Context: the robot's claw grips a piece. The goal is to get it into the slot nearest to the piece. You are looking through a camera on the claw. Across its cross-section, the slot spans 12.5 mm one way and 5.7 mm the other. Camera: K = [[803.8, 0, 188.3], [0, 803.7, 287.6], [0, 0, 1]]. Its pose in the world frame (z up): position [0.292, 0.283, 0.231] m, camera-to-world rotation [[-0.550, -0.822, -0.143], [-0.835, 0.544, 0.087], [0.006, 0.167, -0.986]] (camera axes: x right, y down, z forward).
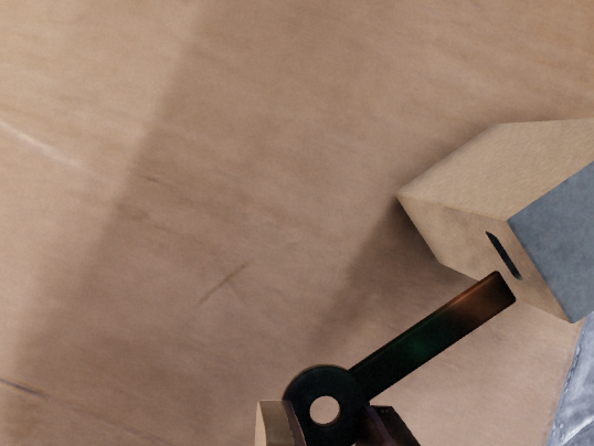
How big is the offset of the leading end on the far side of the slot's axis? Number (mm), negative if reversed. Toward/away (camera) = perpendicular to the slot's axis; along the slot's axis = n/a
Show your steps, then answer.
Leading end at (507, 284), slot at (504, 256)
Gap along the axis ≈ 3.6 mm
Pushed straight in, it lands at (523, 274)
Its miss has a component of 3.5 px to the near side
Scale that way ≈ 1.21 px/mm
Offset = 3.5 / 1.21 = 2.9 mm
Final answer: -2.9
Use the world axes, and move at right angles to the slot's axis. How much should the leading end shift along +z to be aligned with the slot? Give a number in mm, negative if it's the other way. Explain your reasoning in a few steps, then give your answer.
Move toward the bottom of the picture ≈ -5.2 mm, along [-0.94, -0.03, 0.33]
Move to the far side ≈ 2.9 mm, along [-0.33, -0.01, -0.94]
z: -5.2 × 0.33 + 2.9 × -0.94 = -4.4 mm
Final answer: -4.4
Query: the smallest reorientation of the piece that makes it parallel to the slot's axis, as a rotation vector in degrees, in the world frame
[1, 0, -1]
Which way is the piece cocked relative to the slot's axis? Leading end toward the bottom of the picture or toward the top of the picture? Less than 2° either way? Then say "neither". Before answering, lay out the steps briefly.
Leading end at (507, 284)
50 mm back along its center line: (306, 423)
If it were straight, that would be at (304, 421)
The difference has a component of 3.4 px toward the bottom of the picture
At about 4.88 px/mm, that's 3.4 / 4.88 = 0.7 mm
Its back end leans asin(0.7 / 50) = 1° that way, so its leading end points toward the top of the picture
Final answer: neither
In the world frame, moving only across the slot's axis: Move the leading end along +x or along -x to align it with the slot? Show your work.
Move toward the bottom of the picture ≈ -5.2 mm, along [-0.94, -0.03, 0.33]
Move to the far side ≈ 2.9 mm, along [-0.33, -0.01, -0.94]
x: -5.2 × -0.94 + 2.9 × -0.33 = 3.9 mm
Final answer: +x
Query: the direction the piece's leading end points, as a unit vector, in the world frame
[0.05, -1.00, 0.01]
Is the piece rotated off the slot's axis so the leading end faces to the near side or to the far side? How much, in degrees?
1° to the near side
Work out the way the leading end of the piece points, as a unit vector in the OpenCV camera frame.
[0.80, -0.58, -0.11]
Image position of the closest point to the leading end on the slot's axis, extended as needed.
(489, 266)
